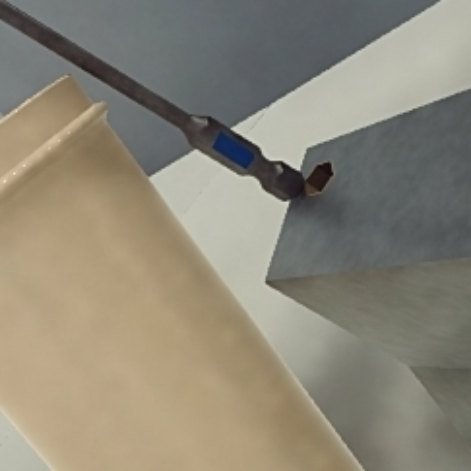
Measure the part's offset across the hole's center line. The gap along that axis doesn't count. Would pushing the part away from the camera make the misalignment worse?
Yes
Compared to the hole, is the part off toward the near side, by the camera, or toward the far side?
Toward the far side, 4 mm.
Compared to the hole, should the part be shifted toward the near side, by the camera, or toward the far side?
Toward the near side, 4 mm.
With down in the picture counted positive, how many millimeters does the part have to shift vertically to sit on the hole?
-4 mm
